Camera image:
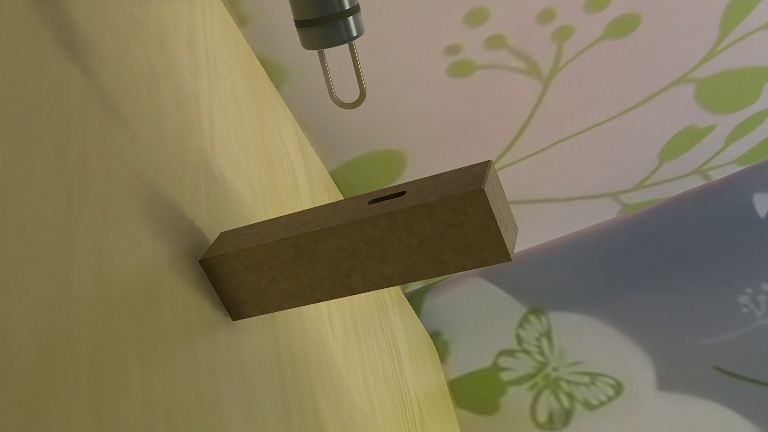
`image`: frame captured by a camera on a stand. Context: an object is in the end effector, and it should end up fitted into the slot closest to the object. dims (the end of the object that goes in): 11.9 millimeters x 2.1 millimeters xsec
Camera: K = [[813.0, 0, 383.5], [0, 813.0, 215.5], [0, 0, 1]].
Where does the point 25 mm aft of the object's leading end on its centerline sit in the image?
(330, 26)
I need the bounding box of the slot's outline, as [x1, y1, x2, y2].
[367, 190, 406, 204]
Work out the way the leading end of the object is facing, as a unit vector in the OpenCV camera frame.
[0.23, 0.89, 0.39]
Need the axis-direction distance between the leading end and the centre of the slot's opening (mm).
29.9 mm
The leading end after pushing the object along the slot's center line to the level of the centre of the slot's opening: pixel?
(390, 194)
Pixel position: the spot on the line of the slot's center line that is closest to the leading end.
(348, 112)
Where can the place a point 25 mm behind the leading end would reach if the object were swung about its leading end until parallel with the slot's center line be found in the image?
(317, 31)
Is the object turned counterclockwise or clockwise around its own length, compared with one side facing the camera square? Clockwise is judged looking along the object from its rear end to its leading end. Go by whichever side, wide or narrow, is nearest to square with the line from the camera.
Clockwise
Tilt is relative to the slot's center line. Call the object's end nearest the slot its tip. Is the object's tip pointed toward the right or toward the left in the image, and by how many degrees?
Toward the left, 9°
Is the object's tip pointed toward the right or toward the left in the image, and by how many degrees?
Toward the left, 9°
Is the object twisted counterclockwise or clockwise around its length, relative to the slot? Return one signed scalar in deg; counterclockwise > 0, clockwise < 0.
0
